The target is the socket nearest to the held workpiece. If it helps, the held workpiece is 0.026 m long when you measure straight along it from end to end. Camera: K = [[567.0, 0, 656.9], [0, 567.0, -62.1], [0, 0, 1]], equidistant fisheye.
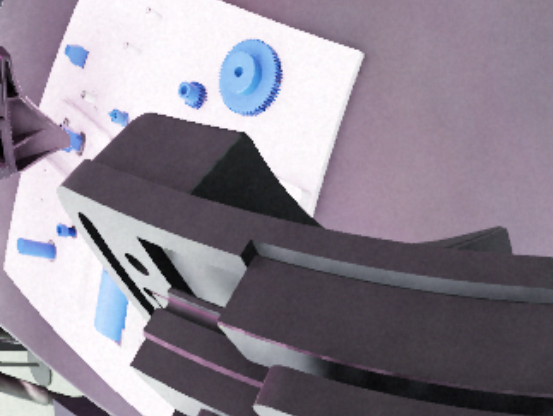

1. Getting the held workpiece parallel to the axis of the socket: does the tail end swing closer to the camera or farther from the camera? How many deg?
Hard to tell from this view: probably between 26° closer and 3° farther. I'd look again from closer, or from another side.

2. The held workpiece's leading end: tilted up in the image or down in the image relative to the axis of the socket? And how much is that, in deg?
Unclear from this view: probably between 13° up and 16° down. A closer look or another angle would help.

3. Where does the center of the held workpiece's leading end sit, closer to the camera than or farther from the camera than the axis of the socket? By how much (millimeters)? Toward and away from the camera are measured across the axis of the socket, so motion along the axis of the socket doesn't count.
Unclear from this view: somewhere between 3.0 mm closer and 10.0 mm farther. A closer look or another angle would help.
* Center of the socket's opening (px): (81, 144)
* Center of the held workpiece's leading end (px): (79, 143)
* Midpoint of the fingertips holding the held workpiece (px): (66, 136)
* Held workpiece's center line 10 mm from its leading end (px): (71, 140)
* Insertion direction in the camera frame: [-0.03, 0.49, 0.87]
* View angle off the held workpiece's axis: 55°
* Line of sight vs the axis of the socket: 54°
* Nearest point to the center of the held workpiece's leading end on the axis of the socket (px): (79, 143)
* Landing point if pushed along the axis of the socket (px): (81, 144)
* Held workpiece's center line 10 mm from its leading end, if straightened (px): (71, 140)
